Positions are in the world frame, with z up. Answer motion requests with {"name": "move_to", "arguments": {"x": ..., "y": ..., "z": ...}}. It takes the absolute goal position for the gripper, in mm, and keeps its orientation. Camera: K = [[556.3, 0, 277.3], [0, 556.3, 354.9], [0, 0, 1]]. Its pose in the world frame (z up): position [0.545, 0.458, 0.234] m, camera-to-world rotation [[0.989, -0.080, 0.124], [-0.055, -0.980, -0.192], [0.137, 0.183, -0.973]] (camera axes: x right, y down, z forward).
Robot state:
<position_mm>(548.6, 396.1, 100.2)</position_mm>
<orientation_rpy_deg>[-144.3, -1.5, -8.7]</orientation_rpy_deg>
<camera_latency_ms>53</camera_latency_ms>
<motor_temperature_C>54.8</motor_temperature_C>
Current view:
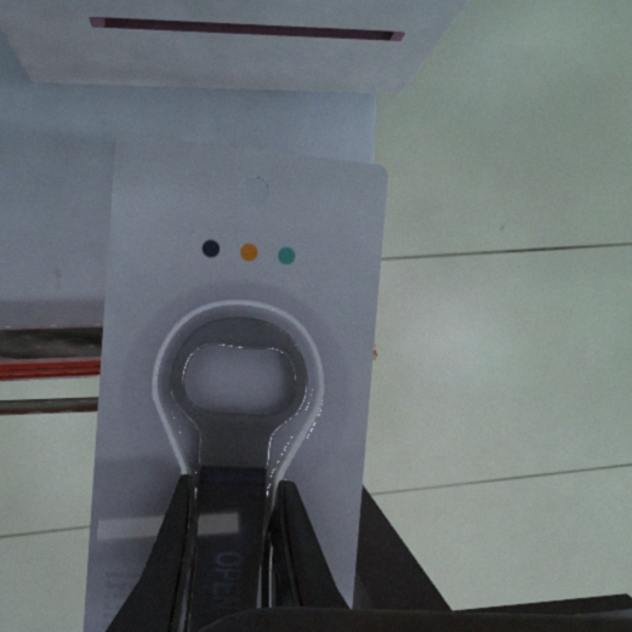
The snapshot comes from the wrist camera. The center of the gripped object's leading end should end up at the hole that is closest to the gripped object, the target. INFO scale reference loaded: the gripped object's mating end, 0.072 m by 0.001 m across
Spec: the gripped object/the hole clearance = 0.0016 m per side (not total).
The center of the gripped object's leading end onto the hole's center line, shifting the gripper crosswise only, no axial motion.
{"name": "move_to", "arguments": {"x": 548.5, "y": 396.6, "z": 102.6}}
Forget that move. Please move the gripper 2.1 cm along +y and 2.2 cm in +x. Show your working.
Now at (548.6, 396.1, 100.2)
Move by (22.0, 21.0, 0.0)
x: 548.6 + 22.0 = 570.6
y: 396.1 + 21.0 = 417.1
z: 100.2 + 0.0 = 100.2
Answer: {"name": "move_to", "arguments": {"x": 570.6, "y": 417.1, "z": 100.2}}
